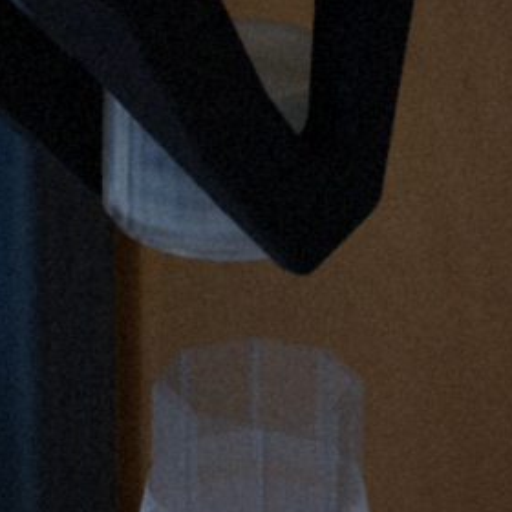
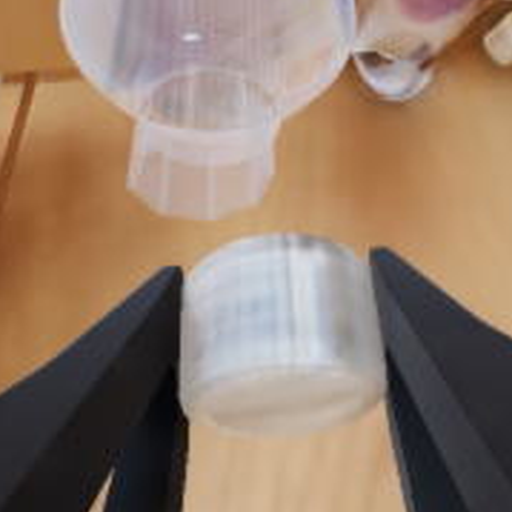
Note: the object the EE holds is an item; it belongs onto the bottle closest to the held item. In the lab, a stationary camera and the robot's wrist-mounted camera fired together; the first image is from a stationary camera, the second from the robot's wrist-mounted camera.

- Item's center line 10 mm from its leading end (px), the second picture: (281, 340)
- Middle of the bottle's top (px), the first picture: (258, 382)
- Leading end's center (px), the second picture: (278, 278)
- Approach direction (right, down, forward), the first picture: [0.01, 0.89, 0.46]
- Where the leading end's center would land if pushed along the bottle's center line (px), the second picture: (273, 199)
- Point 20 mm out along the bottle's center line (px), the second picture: (197, 292)
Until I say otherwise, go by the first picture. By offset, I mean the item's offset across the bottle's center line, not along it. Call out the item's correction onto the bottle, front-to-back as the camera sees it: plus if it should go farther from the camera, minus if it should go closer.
-13.0 mm
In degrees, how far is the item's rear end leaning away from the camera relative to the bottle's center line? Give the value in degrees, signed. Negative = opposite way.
0
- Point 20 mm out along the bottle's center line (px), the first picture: (261, 222)
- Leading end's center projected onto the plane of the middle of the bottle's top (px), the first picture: (228, 331)
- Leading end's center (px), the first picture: (229, 214)
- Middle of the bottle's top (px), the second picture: (200, 180)
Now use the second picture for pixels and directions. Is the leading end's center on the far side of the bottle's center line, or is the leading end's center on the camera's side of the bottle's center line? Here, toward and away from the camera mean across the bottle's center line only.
Far side
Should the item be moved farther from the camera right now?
No
